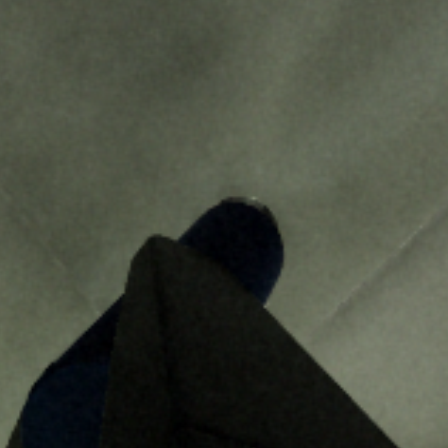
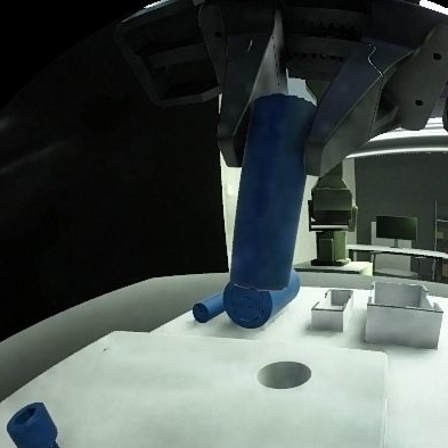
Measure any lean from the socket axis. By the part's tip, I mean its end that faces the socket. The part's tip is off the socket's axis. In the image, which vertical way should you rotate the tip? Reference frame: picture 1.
Down
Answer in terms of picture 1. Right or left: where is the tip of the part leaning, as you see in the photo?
right
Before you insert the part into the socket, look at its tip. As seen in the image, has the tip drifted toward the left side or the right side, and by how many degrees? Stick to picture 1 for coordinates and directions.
The right side, 9 degrees
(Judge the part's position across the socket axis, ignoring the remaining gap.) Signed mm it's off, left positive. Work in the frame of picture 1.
-2.6 mm
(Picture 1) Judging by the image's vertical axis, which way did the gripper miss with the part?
Up
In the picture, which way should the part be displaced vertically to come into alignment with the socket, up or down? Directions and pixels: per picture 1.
Down
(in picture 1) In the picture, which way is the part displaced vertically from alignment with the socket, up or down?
Up
